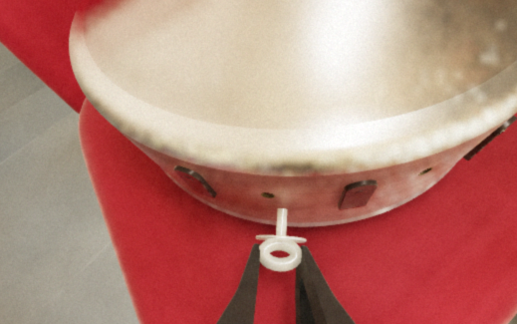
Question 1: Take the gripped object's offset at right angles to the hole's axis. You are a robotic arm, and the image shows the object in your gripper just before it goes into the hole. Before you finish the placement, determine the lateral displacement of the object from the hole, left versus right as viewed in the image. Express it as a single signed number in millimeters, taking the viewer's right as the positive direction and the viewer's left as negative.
+9 mm
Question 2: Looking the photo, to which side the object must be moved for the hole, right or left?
Left
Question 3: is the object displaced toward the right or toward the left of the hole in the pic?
toward the right
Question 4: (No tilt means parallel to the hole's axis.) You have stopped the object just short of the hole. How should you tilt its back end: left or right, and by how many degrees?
Left, 4.1°
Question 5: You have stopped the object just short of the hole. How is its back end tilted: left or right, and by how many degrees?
Right, 4.1°
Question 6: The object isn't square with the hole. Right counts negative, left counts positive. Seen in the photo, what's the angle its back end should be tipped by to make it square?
4.1°
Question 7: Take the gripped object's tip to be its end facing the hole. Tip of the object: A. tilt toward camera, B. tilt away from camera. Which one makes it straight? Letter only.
B
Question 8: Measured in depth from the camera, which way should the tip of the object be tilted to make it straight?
Away from the camera
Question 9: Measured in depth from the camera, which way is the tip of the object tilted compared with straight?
Toward the camera
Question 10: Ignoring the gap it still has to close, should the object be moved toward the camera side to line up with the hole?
Yes
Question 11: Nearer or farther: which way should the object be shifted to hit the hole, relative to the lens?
Nearer
